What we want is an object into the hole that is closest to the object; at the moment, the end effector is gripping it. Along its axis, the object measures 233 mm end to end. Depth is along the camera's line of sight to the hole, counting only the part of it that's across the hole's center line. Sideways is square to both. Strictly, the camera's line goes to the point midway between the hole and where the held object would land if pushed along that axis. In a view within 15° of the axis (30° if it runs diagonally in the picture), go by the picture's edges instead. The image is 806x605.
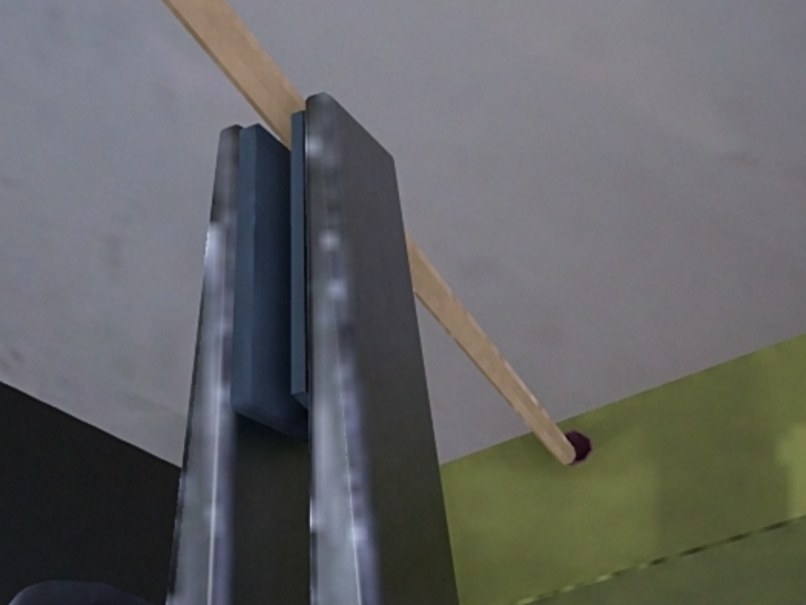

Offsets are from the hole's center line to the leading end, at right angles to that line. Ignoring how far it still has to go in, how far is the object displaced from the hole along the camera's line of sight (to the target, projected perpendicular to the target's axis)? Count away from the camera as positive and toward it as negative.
-0.8 mm
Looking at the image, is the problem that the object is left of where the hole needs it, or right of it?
It's left of it.
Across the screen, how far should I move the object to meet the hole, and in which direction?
2.6 mm to the right
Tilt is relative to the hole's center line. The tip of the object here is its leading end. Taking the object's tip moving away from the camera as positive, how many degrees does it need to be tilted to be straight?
-9°
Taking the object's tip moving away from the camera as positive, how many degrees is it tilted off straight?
9°
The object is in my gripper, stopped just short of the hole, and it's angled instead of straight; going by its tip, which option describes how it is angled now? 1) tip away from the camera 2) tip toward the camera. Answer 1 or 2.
1
